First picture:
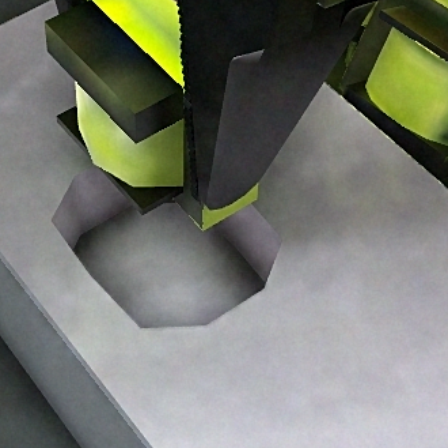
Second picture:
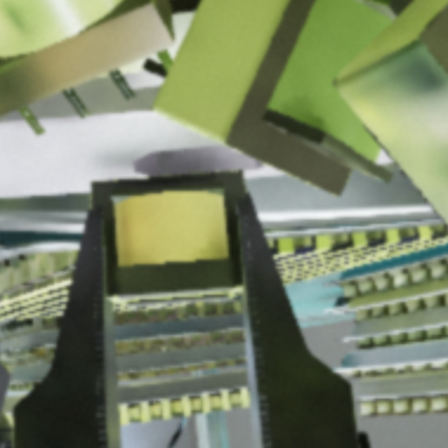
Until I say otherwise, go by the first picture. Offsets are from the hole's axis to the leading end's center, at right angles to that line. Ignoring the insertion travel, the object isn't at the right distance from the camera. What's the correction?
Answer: Bring it closer to the camera.

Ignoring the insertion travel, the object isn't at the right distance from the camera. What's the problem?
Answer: It's too far from the camera.

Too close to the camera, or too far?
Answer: Too far.
